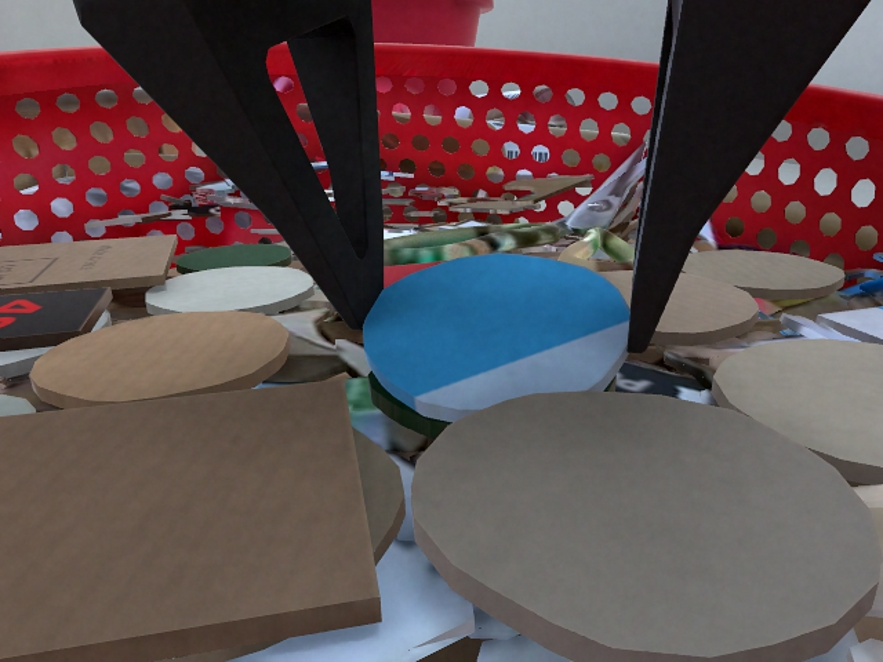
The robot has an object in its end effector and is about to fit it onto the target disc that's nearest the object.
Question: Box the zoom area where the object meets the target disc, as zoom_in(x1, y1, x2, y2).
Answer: zoom_in(290, 120, 750, 580)
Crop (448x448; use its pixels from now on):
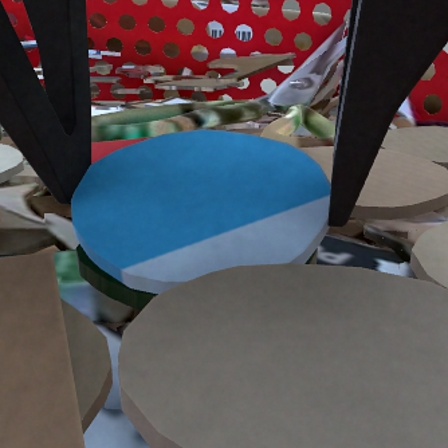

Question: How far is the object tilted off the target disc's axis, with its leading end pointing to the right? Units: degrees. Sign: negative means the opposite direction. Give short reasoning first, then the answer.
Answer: Leading end at (198,206)
10 mm back along its center line: (195,168)
If it were straight, that would be at (198,163)
The difference has a component of 2.7 px to the left
At about 4.73 px/mm, that's 2.7 / 4.73 = 0.6 mm
Its back end leans asin(0.6 / 10) = 3° that way, so its leading end points to the right
Final answer: 3

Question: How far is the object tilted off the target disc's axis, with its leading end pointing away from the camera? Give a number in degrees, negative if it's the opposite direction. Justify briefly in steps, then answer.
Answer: If it were straight, the object would be seen about 69° from end-on
It's seen about 53° from end-on
Its back end leans 69 - 53 = 16° nearer to the camera, so its leading end points further from the camera
Final answer: 16

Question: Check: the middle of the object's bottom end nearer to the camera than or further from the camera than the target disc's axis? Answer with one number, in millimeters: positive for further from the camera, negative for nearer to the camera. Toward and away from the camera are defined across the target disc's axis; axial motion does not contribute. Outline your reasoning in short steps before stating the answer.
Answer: Leading end at (198,206), target disc at (196,241)
Gap along the axis ≈ 8.1 mm
Pushed straight on, it lands at (198,240)
Its miss has a component of 1.3 px further from the camera
Scale that way ≈ 1.81 px/mm
Offset = 1.3 / 1.81 = 0.7 mm
Final answer: 0.7
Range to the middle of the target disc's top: 14.4 cm
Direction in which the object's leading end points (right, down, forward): [0.10, 0.80, 0.59]
